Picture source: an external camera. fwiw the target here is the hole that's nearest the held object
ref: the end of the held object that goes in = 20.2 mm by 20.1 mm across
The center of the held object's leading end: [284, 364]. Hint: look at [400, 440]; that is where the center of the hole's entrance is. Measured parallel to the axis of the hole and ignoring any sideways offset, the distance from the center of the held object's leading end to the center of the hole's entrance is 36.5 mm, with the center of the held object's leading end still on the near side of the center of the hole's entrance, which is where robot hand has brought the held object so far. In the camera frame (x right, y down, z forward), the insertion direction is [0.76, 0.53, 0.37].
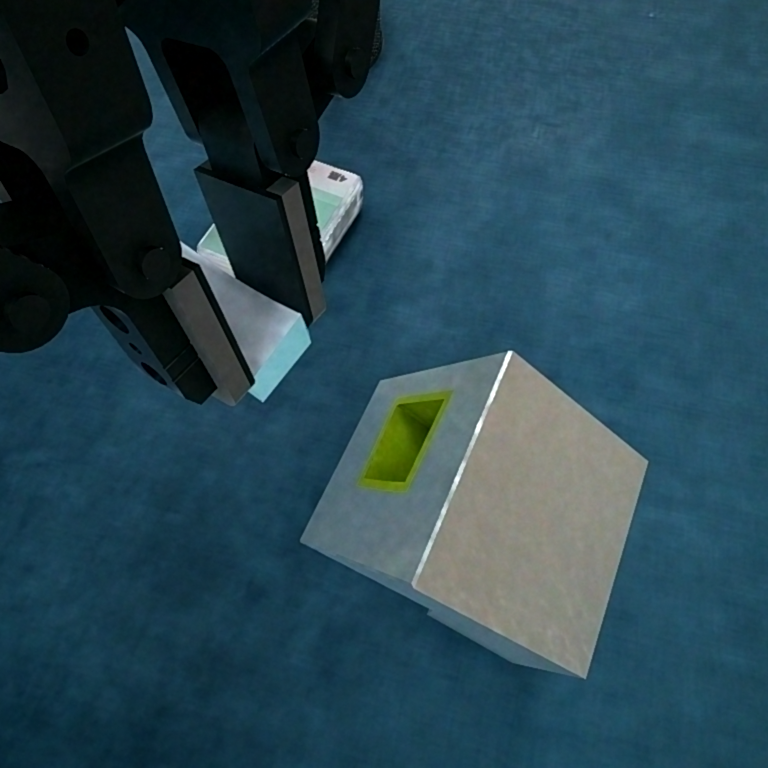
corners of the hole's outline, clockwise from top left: [397, 404], [445, 397], [406, 483], [361, 478]
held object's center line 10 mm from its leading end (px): [250, 340]
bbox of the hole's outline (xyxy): [361, 397, 445, 483]
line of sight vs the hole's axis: 64°
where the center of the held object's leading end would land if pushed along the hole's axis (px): [400, 440]

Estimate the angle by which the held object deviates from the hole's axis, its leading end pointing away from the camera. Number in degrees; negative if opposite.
-23

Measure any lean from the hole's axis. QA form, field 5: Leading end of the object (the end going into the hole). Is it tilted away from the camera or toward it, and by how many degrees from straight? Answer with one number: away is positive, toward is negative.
-23°

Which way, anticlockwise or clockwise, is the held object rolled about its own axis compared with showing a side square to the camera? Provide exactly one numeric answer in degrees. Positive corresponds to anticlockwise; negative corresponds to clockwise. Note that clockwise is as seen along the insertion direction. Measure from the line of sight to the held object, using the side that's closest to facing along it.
7

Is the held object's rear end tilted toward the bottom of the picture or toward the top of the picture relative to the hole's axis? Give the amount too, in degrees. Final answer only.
2° up

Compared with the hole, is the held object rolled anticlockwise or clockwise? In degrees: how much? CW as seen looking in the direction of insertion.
10° clockwise
